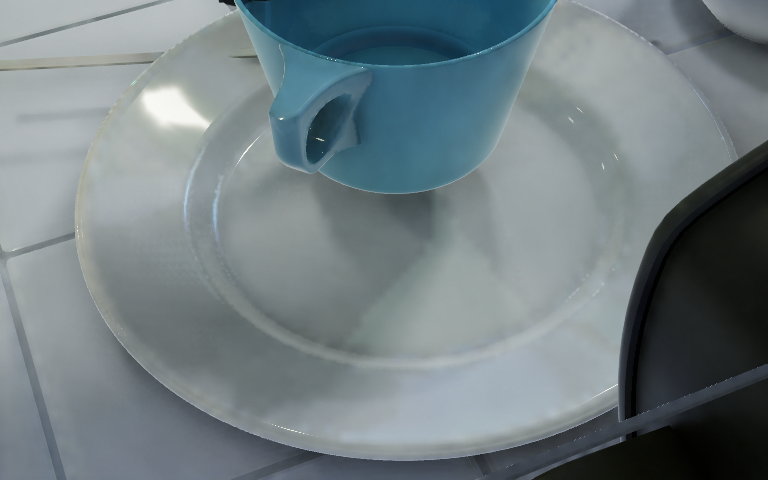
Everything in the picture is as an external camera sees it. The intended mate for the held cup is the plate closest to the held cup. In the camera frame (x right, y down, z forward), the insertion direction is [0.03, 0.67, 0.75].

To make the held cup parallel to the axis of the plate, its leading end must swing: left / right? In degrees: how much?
right, 1 degree
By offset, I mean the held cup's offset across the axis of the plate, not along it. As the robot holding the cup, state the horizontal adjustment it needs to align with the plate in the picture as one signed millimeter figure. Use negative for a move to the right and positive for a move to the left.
-3.5 mm
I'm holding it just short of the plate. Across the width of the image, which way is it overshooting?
To the left.
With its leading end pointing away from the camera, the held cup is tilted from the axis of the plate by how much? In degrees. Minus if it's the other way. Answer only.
1
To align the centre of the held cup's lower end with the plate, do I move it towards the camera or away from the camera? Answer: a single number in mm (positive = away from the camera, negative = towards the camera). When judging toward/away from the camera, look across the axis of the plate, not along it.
-18.3
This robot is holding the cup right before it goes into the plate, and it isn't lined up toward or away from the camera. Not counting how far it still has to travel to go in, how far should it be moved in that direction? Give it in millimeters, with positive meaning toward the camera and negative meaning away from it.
+18.3 mm
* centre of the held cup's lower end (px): (395, 119)
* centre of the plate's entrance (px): (407, 168)
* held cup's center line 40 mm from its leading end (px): (395, 23)
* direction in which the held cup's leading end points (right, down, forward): [0.01, 0.66, 0.75]
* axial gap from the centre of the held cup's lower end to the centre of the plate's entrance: 4.5 mm
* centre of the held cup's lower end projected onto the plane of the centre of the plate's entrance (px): (395, 130)
